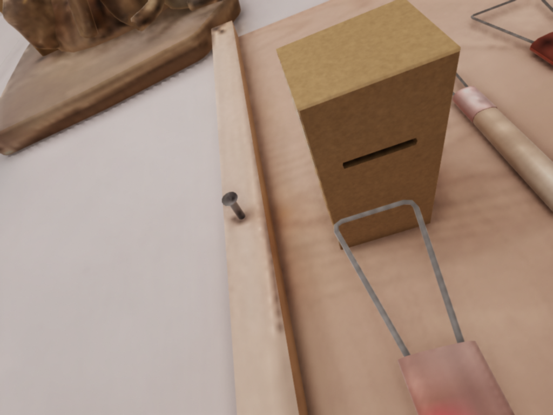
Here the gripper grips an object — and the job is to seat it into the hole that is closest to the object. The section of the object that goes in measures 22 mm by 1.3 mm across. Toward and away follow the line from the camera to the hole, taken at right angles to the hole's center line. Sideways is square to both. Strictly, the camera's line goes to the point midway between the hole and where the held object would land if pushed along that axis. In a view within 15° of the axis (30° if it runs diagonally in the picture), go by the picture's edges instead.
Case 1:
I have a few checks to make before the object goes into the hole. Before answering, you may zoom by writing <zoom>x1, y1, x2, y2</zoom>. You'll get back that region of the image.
<zoom>170, 75, 510, 415</zoom>
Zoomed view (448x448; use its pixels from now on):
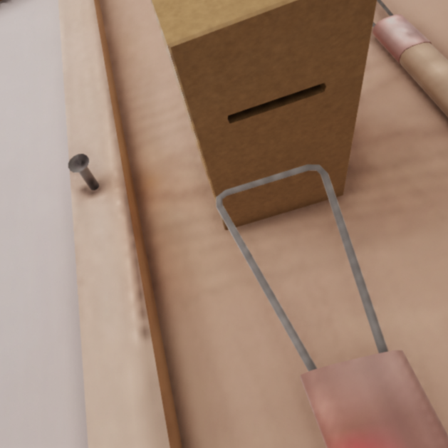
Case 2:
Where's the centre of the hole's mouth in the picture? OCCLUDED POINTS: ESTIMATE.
(275, 103)
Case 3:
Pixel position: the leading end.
(265, 177)
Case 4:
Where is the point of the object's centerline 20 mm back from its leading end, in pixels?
(306, 270)
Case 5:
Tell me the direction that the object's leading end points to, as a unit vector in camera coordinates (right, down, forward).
[-0.17, -0.78, 0.60]
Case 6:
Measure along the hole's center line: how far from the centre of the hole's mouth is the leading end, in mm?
22 mm
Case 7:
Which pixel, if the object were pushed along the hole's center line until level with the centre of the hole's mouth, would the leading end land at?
(231, 103)
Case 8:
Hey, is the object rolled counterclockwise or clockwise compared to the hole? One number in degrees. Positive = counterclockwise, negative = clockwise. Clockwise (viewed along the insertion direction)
0
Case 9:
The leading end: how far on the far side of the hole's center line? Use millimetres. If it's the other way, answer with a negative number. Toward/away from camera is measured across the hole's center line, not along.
-7
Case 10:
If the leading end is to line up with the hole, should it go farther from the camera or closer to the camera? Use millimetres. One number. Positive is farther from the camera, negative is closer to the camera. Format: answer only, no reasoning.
+7
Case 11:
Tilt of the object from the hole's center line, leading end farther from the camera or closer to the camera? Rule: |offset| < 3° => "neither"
neither
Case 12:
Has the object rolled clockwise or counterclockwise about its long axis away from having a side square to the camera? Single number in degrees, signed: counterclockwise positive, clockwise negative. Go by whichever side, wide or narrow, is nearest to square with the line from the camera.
-10
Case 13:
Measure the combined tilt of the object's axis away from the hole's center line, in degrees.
1
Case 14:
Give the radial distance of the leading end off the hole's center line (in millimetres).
11
